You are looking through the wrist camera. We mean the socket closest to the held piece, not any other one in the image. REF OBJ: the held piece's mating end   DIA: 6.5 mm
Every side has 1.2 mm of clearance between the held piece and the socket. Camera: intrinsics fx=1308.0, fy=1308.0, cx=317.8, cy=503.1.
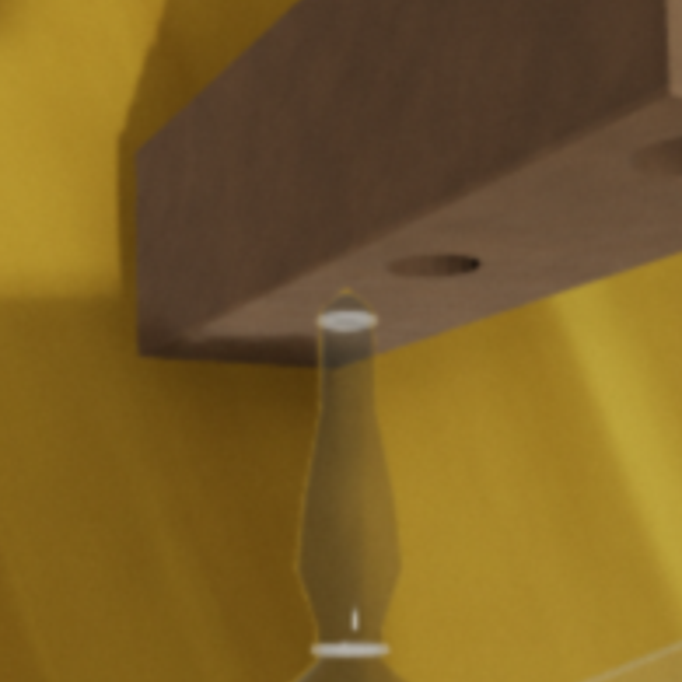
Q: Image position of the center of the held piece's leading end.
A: [346, 287]

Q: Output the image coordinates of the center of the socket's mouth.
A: [432, 266]

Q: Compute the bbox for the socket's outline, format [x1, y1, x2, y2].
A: [385, 254, 480, 277]

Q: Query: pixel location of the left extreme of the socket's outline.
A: [384, 268]

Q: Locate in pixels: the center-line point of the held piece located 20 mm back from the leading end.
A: [348, 512]

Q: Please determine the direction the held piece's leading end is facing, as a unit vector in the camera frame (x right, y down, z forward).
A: [-0.01, -1.00, 0.07]

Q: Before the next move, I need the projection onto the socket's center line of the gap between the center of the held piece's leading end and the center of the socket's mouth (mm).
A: 2.9

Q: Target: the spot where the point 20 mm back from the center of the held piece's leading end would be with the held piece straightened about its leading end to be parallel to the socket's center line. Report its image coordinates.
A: [351, 512]

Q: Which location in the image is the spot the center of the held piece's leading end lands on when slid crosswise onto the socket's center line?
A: [433, 297]

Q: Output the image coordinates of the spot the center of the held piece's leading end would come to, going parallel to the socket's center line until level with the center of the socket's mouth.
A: [345, 255]

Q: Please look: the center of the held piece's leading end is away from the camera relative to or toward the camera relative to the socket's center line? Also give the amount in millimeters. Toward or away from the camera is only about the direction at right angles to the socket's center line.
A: 5.2 mm toward

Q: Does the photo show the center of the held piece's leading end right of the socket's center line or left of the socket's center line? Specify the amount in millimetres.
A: 7.9 mm left

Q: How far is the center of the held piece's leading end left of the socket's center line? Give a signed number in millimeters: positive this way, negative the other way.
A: 7.9

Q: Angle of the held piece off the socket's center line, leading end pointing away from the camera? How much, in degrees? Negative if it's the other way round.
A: 1

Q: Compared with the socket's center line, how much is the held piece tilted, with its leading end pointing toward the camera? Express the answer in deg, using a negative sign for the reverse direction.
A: -1
